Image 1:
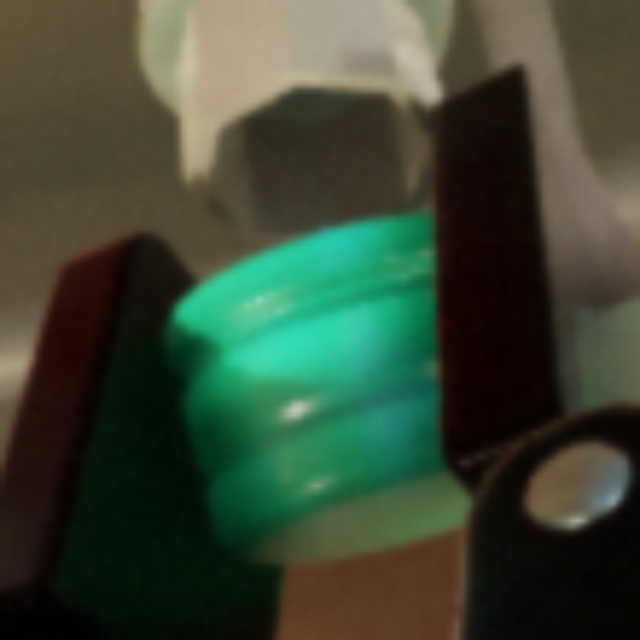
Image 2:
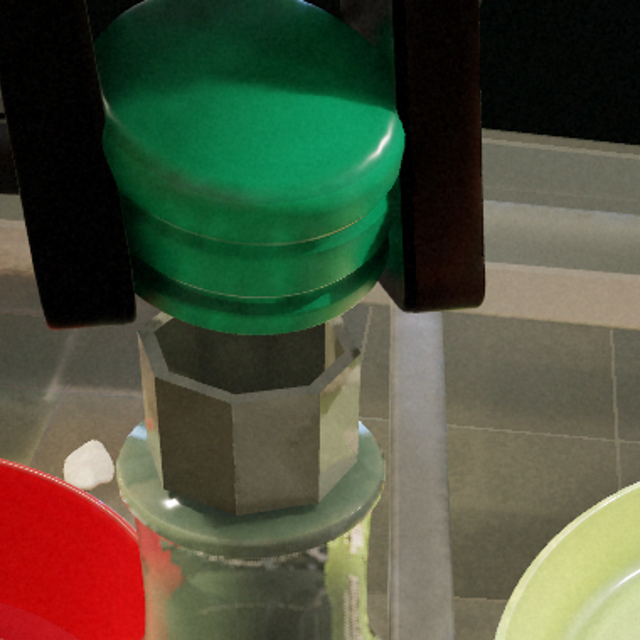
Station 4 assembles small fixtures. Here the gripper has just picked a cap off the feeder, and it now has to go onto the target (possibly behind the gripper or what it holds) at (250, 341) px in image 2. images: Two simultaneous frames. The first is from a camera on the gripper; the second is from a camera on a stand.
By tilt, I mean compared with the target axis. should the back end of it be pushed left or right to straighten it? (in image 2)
left
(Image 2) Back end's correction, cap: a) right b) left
b
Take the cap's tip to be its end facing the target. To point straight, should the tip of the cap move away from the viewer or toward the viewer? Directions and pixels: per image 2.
toward
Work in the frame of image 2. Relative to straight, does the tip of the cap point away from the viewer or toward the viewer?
away
